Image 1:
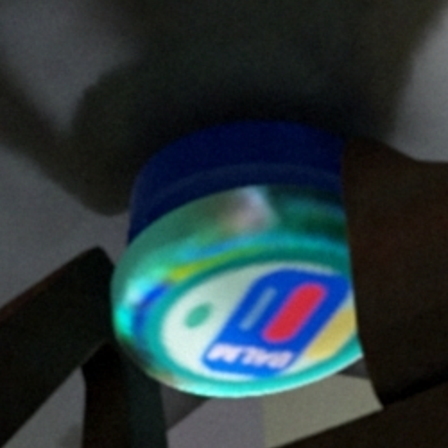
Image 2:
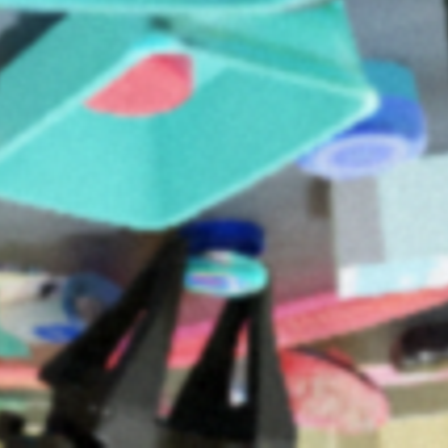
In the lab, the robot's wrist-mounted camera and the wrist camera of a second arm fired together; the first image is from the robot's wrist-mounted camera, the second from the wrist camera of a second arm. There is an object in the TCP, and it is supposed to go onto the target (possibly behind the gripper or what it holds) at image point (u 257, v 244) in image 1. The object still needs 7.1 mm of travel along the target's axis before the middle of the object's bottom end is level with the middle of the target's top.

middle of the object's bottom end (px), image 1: x=255, y=283
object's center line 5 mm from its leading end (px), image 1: x=262, y=314
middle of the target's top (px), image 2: x=221, y=250
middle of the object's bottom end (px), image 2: x=218, y=267
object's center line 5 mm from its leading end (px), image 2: x=217, y=278
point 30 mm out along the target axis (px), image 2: x=222, y=319
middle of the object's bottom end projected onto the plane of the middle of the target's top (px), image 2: x=218, y=251
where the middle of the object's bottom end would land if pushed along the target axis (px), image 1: x=253, y=238
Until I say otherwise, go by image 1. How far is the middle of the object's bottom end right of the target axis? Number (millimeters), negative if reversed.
-1
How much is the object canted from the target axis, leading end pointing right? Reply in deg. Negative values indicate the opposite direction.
-7
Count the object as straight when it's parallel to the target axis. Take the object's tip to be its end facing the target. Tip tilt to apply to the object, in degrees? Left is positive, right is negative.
-7°
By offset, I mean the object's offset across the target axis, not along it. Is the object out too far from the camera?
No
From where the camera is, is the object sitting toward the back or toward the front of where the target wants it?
front
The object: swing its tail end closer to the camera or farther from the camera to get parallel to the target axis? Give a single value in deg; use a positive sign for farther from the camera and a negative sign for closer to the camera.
5
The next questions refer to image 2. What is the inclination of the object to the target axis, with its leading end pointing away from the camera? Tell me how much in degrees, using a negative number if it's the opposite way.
3
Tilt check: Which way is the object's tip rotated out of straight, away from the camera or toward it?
The tip is rotated 3° away from the camera.
